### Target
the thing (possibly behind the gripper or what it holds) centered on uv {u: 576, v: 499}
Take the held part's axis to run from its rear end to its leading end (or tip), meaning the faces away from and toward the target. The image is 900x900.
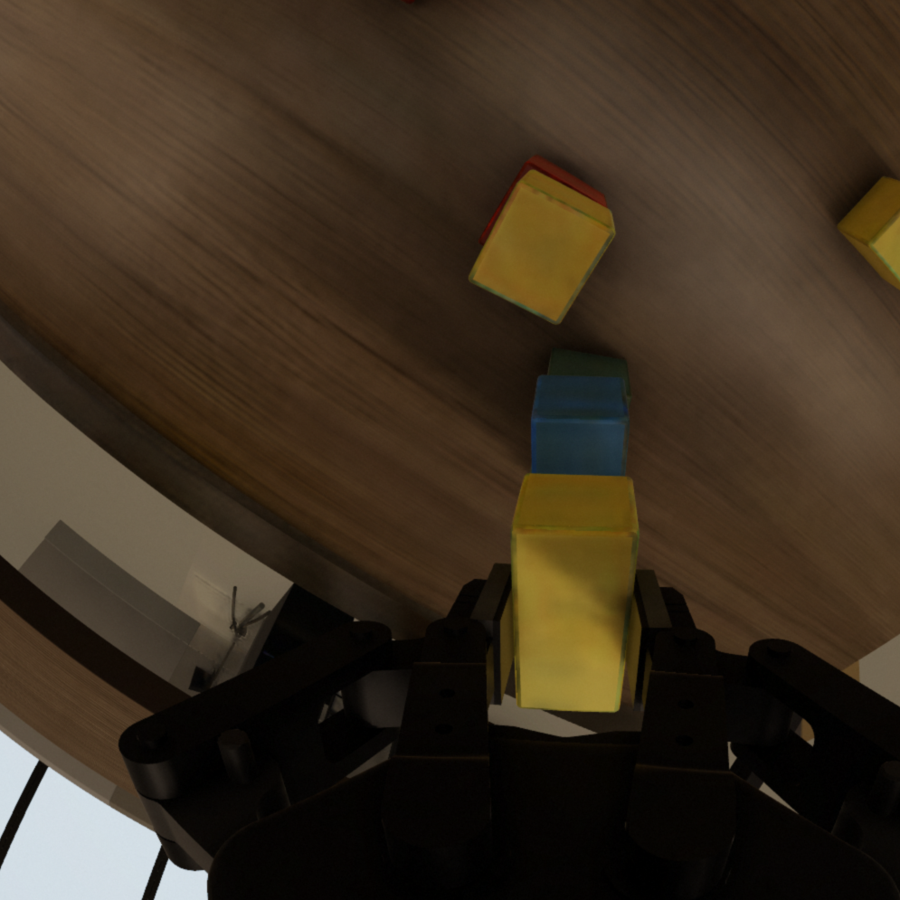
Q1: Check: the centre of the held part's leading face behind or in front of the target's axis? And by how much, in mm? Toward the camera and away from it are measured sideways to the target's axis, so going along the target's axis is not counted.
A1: 4 mm behind

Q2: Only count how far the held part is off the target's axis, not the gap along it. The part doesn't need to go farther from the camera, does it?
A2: No, it doesn't.

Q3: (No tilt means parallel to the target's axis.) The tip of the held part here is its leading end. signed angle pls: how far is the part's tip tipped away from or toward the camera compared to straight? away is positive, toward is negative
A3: +11°
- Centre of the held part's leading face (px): (574, 568)
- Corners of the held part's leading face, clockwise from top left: (523, 471), (633, 475), (617, 647), (525, 643)
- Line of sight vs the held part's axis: 35°
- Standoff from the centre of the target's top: 27 mm
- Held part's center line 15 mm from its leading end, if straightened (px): (572, 607)
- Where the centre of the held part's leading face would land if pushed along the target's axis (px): (576, 510)
